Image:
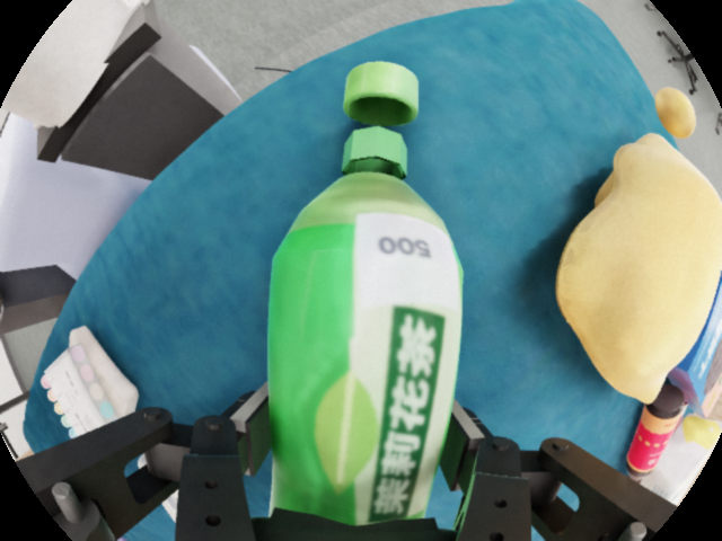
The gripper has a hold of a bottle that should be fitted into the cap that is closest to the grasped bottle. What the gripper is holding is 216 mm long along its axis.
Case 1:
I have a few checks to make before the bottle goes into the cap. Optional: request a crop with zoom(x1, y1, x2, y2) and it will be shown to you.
zoom(210, 70, 520, 380)
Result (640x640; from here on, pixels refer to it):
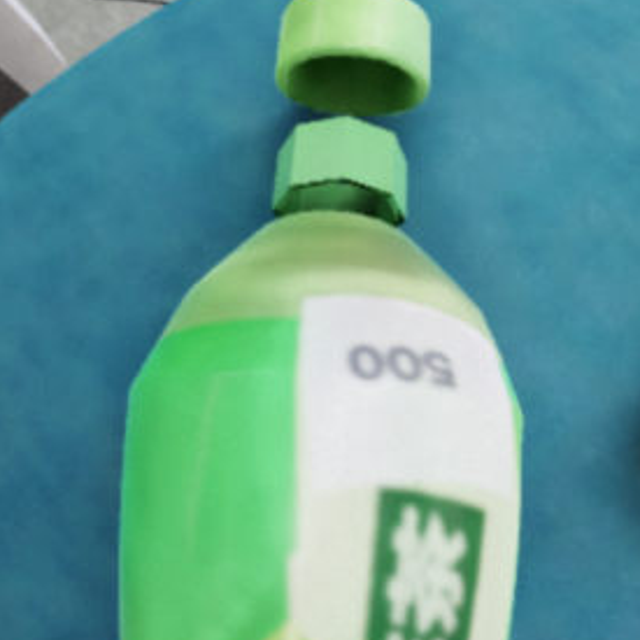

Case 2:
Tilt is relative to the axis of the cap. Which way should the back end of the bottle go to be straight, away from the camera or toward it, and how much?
Away from the camera, 15 degrees.

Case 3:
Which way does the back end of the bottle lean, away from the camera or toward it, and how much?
Toward the camera, 15 degrees.

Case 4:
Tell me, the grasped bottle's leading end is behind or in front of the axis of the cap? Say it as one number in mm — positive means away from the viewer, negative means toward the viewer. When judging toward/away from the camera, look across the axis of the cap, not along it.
5.7

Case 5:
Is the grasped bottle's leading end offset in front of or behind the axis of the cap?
behind

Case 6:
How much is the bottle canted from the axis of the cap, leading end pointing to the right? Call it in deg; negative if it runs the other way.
-1

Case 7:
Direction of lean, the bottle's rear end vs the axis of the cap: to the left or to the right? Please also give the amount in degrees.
1° right

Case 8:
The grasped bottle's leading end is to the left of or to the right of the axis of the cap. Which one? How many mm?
0.6 mm left

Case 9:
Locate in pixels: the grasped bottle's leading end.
(342, 155)

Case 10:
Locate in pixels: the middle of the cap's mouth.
(351, 87)

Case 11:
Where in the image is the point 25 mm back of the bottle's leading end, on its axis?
(335, 264)

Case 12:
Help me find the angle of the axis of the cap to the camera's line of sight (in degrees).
62

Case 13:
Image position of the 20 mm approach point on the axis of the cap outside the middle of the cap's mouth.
(343, 178)

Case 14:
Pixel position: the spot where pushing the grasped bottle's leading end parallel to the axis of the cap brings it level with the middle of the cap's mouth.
(347, 99)
